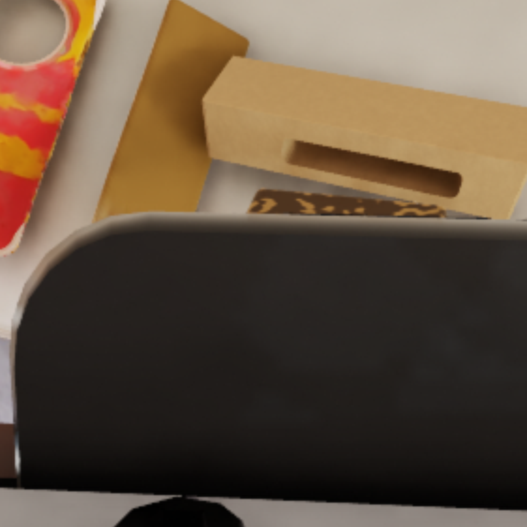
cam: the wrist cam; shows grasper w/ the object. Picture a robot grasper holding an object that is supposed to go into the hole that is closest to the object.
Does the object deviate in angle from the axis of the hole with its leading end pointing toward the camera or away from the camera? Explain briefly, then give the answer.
Leading end at (348, 206)
10 mm back along its center line: (345, 219)
If it were straight, that would be at (342, 222)
The difference has a component of 3.8 px toward the camera
At about 1.84 px/mm, that's 3.8 / 1.84 = 2.1 mm
Its back end leans asin(2.1 / 10) = 12° that way, so its leading end points away from the camera
Answer: Away
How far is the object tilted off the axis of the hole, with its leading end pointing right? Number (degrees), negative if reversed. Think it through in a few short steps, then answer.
Leading end at (348, 206)
10 mm back along its center line: (345, 219)
If it were straight, that would be at (342, 222)
The difference has a component of 1.8 px right
At about 2.49 px/mm, that's 1.8 / 2.49 = 0.7 mm
Its back end leans asin(0.7 / 10) = 4° that way, so its leading end points left
Answer: -4
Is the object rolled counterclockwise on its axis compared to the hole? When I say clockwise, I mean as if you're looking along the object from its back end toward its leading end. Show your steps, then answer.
Across its leading end, its midline runs from (259, 197) to (444, 215)
Matched to the hole, that would run from (259, 192) to (442, 220)
So it's rolled about 4° counterclockwise
Answer: Yes
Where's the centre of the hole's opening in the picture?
(368, 167)
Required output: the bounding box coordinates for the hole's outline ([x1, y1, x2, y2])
[282, 137, 464, 199]
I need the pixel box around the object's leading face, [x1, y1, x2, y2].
[258, 185, 446, 227]
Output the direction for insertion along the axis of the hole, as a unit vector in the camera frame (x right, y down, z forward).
[0.34, -0.78, 0.53]
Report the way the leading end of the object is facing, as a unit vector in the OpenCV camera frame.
[0.24, -0.68, 0.69]
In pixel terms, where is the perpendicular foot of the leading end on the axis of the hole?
(352, 207)
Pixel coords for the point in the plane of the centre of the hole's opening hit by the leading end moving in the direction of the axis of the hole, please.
(364, 166)
